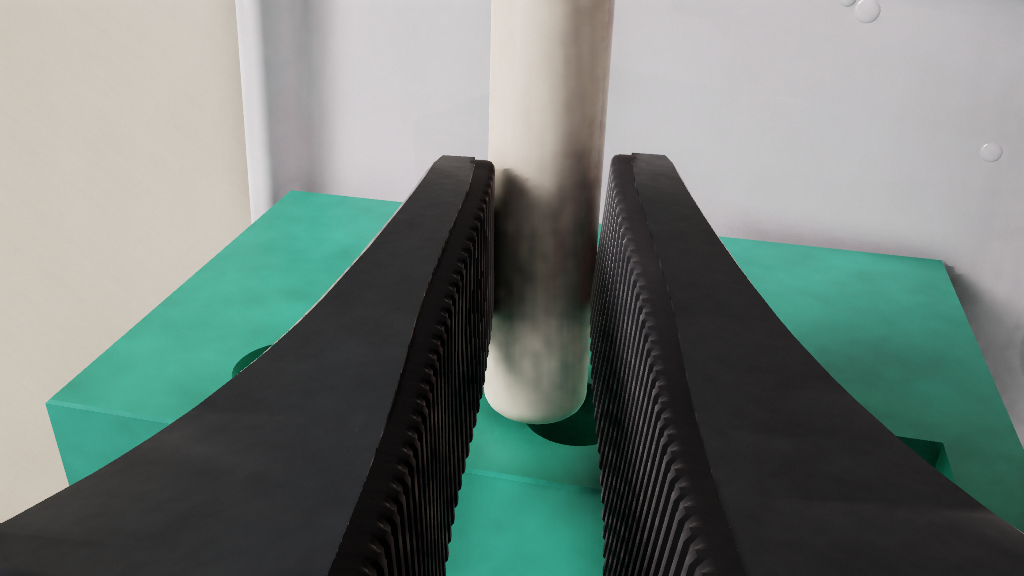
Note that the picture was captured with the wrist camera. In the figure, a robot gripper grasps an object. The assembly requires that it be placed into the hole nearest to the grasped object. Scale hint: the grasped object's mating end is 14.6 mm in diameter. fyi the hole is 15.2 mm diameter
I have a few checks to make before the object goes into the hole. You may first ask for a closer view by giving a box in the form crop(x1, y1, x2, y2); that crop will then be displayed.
crop(310, 60, 800, 550)
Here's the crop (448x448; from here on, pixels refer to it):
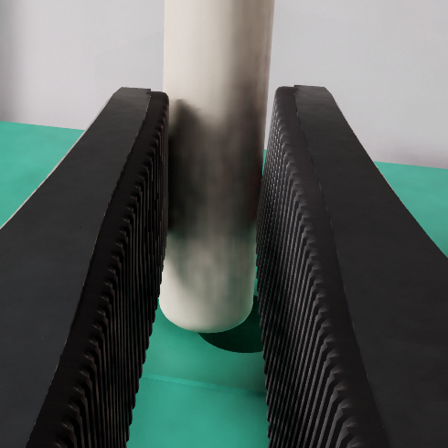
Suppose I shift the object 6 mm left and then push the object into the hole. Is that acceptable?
Not yet. That move goes the wrong way. Tilt the object's back end 5 degrees toward the camera, pivoting on its leading end. Move the object 6 mm right. Then push it straight in.
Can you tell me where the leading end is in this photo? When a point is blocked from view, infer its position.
[205, 314]
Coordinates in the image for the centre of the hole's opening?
[242, 321]
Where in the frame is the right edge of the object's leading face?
[249, 317]
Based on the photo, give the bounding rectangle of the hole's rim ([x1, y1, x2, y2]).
[193, 293, 291, 352]
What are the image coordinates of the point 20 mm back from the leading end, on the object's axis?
[210, 197]
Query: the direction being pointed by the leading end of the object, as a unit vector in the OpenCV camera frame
[-0.03, 0.92, 0.40]
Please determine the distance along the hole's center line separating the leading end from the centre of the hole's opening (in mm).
1
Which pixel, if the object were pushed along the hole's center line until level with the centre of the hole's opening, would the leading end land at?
[205, 318]
